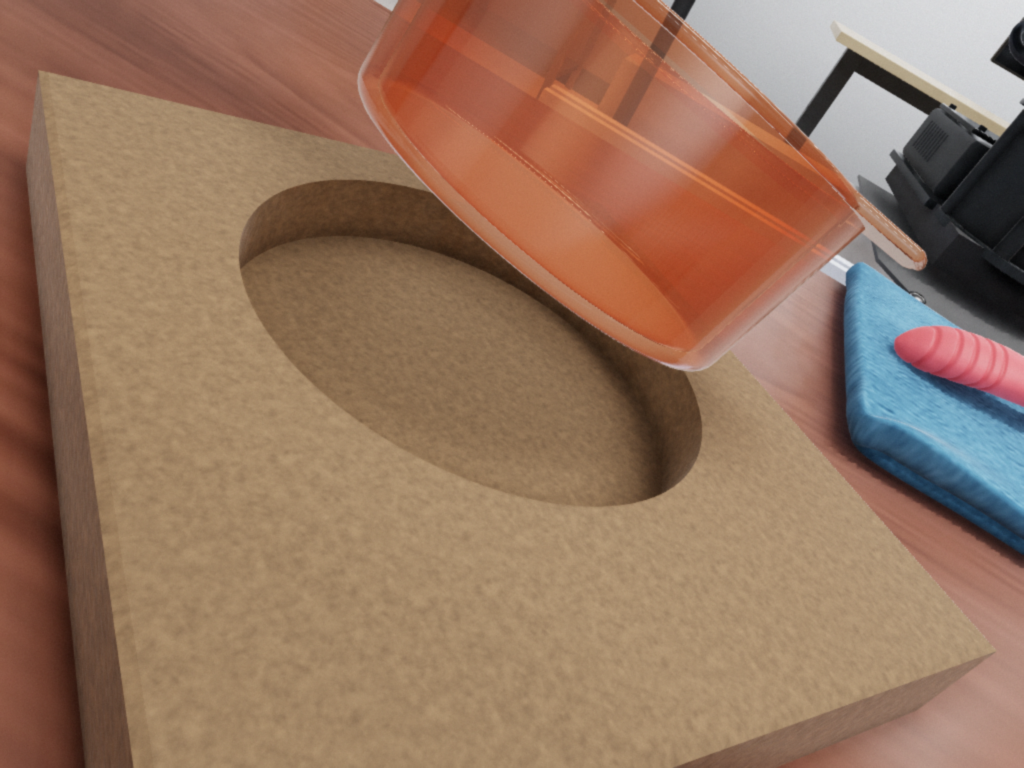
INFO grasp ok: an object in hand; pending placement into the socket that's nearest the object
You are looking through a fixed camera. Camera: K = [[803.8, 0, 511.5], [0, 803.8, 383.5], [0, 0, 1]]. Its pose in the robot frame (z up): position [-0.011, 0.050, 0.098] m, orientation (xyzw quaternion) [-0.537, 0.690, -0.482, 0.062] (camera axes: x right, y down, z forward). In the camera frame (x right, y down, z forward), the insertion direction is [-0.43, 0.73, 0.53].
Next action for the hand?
Swing the object's tail end 11 deg left and 11 deg closer to the camera, pivoting on its bottom. Shift the object 16.2 mm closer to the camera. Then slide it straight in.
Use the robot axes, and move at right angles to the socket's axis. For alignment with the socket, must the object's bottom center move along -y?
No
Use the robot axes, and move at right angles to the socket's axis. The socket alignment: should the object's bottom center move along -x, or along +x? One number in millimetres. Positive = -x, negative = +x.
12.6
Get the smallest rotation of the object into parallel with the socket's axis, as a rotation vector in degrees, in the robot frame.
[-15, -1, 0]
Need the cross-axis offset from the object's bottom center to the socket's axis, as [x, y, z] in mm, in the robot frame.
[-12.6, 10.3, 0.0]
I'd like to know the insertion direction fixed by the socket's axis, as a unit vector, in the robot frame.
[0.00, 0.00, -1.00]
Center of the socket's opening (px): (490,317)
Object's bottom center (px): (537,224)
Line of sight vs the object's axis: 80 deg
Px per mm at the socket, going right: 5.6
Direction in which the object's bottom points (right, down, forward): [-0.62, 0.71, 0.34]
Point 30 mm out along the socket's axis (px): (569,170)
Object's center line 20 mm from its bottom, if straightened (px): (589,128)
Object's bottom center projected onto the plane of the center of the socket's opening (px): (507,281)
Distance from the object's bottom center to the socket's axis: 16.2 mm
